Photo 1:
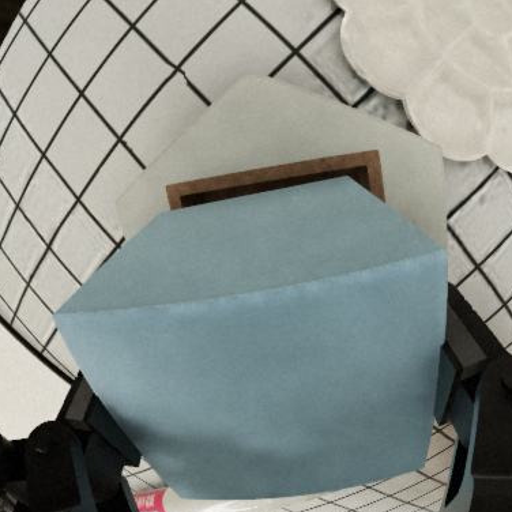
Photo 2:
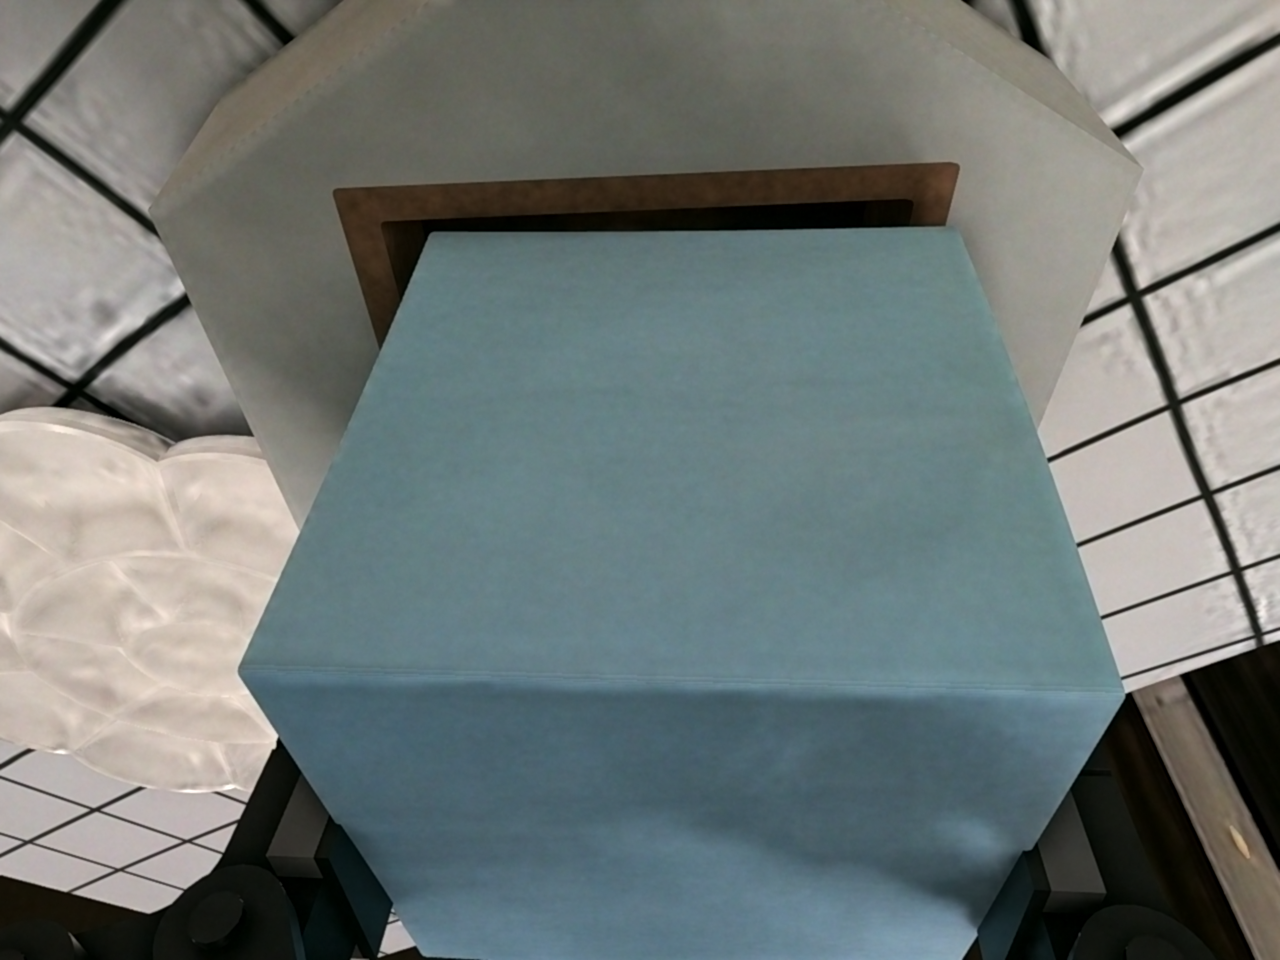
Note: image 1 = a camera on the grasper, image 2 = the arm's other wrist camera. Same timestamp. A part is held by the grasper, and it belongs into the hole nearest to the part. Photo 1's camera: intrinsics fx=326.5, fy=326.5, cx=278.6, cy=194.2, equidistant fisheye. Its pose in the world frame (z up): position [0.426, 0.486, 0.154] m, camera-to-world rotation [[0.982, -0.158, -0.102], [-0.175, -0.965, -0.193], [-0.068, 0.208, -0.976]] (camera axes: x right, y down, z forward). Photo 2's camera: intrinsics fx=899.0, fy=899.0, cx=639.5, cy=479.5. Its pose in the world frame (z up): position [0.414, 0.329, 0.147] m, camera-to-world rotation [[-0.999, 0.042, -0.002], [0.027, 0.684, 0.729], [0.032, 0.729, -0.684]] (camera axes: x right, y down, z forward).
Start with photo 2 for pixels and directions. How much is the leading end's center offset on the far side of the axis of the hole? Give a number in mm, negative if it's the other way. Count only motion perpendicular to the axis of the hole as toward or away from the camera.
-0.8

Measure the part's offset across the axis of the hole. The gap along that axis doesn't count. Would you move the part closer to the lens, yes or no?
No

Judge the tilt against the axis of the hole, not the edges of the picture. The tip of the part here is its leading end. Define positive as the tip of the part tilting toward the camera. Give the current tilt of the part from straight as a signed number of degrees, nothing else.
-2

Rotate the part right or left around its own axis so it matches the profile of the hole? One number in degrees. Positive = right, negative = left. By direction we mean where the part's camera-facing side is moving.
1

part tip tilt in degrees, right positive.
5
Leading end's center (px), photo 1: (271, 280)
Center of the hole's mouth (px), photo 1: (286, 269)
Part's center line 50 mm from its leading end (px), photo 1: (273, 368)
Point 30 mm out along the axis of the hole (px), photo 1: (281, 309)
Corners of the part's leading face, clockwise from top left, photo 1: (159, 212), (348, 174), (366, 332), (209, 359)
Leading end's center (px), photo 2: (689, 423)
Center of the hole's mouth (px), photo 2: (651, 406)
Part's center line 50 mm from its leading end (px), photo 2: (678, 689)
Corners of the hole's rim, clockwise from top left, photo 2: (379, 220), (914, 198), (841, 536), (467, 552)
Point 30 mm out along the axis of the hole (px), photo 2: (660, 545)
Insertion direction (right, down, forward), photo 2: [-0.03, -0.73, 0.68]
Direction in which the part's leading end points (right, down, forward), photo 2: [0.07, -0.71, 0.71]
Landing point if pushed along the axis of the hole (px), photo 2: (687, 400)
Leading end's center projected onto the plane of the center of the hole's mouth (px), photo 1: (272, 274)

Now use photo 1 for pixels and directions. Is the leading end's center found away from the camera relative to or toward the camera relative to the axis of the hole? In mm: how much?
Away, 3.0 mm
